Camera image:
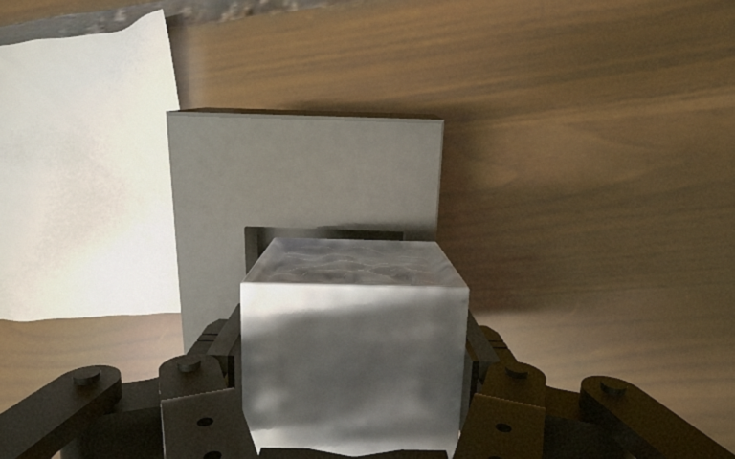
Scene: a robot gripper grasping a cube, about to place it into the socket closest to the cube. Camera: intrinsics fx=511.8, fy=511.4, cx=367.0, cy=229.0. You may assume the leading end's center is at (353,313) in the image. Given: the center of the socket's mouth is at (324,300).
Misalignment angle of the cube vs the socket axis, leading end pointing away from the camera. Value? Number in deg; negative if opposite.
5
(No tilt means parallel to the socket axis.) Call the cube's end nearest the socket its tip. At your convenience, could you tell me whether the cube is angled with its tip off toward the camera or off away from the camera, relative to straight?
Away
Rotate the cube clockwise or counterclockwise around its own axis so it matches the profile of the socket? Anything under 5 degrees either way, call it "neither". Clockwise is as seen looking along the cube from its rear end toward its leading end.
neither
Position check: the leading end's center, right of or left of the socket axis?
right
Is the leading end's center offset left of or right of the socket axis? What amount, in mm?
right, 10.9 mm
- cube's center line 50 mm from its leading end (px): (352,385)
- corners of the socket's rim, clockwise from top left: (244,226), (405,231), (398,370), (249,363)
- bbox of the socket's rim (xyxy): [244, 226, 405, 370]
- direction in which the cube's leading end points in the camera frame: [-0.02, -0.19, 0.98]
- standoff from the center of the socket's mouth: 8.2 mm
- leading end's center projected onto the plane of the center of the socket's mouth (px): (355,303)
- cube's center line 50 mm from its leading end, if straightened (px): (340,398)
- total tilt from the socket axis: 5 degrees
